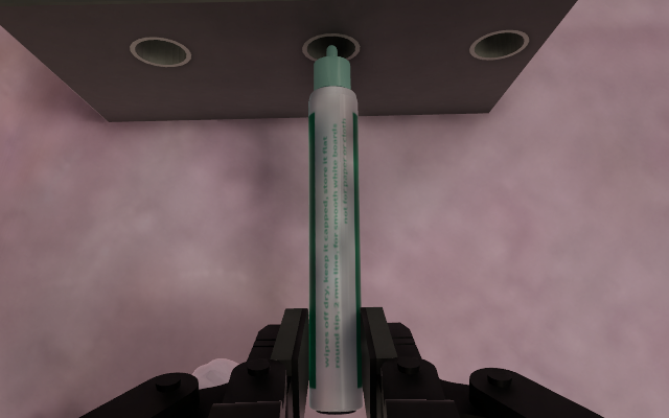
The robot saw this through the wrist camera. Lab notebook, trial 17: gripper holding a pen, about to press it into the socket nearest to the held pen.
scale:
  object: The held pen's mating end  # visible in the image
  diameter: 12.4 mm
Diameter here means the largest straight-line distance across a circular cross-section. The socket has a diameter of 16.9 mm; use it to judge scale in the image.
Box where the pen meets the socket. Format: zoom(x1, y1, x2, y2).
zoom(260, 10, 420, 170)
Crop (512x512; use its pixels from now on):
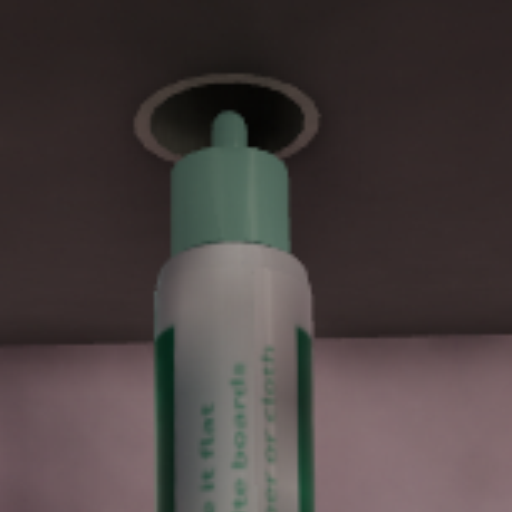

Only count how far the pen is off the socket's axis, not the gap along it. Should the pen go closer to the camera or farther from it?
Farther

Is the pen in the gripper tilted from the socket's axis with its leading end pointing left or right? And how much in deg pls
1 deg right

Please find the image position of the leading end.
(229, 113)

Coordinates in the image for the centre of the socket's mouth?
(226, 124)

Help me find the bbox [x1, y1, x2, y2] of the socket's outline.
[149, 82, 304, 163]

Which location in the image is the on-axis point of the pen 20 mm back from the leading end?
(230, 286)

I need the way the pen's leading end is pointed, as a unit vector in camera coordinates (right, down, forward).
[-0.01, -0.98, 0.22]

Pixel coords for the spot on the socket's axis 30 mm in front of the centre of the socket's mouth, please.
(235, 382)

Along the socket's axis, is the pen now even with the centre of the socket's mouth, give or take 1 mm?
yes

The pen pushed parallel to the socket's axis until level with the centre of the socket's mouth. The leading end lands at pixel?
(228, 109)
